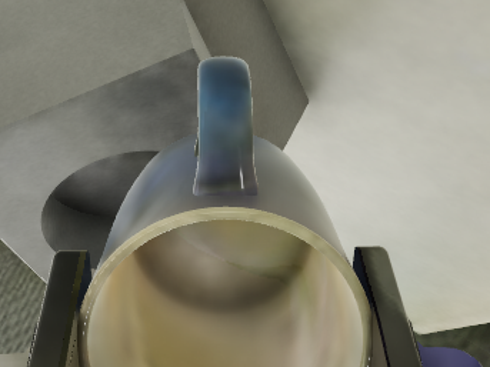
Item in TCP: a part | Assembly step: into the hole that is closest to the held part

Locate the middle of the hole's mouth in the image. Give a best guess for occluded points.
(136, 215)
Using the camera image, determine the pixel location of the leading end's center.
(221, 216)
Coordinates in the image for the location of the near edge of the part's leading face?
(211, 128)
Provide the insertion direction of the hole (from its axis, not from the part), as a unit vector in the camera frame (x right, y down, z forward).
[-0.21, -0.66, 0.72]
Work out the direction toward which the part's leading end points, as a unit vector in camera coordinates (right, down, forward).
[-0.01, -0.25, 0.97]
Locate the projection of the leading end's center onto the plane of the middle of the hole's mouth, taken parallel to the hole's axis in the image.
(208, 167)
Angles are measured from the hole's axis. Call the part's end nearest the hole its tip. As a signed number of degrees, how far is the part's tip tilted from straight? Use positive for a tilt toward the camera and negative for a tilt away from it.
-30°
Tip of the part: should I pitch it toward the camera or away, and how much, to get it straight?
Toward, 30°
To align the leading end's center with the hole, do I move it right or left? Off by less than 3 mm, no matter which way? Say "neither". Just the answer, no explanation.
left
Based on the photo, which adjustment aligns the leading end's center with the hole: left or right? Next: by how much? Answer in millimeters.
left, 25.5 mm
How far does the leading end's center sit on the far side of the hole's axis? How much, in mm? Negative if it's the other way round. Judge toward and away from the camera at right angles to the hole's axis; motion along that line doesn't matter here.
-15.4
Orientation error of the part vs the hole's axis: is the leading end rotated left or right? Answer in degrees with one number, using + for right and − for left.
7
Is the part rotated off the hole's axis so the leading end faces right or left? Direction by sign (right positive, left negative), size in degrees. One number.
7
